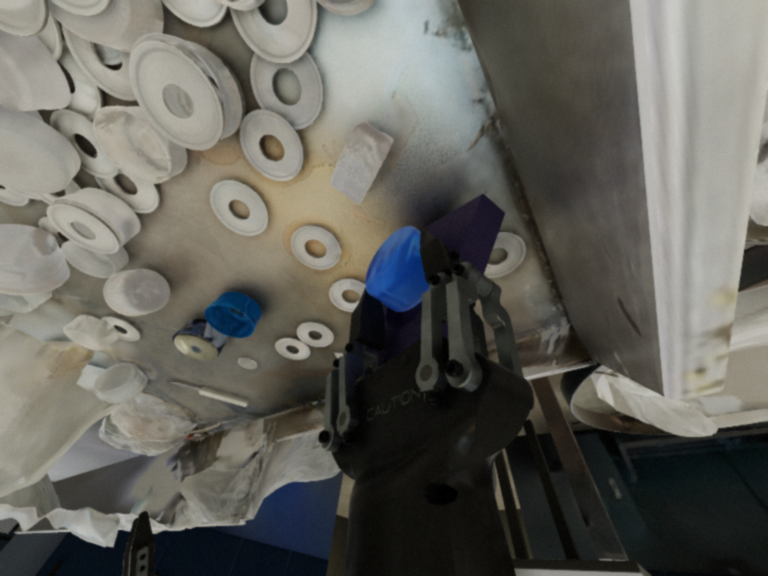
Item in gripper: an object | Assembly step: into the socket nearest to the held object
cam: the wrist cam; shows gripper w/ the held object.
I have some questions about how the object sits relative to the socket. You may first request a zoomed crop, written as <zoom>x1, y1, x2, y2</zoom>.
<zoom>340, 180, 500, 340</zoom>
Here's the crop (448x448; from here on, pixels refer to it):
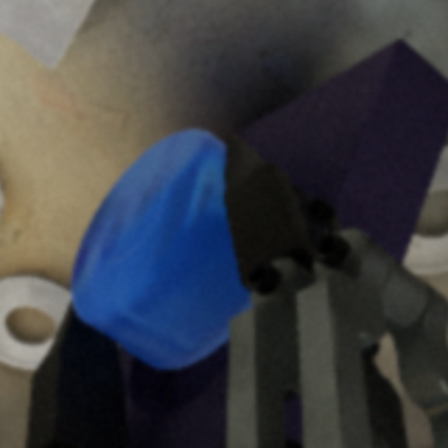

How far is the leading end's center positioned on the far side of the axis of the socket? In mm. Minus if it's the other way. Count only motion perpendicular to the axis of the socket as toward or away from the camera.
-1.1

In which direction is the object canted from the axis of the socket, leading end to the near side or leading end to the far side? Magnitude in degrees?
8 degrees to the far side

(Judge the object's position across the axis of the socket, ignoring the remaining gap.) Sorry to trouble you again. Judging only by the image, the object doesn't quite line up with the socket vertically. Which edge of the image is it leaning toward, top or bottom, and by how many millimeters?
Top, 11.9 mm

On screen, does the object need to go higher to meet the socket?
No
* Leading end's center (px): (205, 269)
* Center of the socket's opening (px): (195, 316)
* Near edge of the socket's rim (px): (238, 348)
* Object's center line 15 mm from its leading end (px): (163, 240)
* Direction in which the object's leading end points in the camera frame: [0.77, 0.47, 0.44]
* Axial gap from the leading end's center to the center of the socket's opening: 5.5 mm
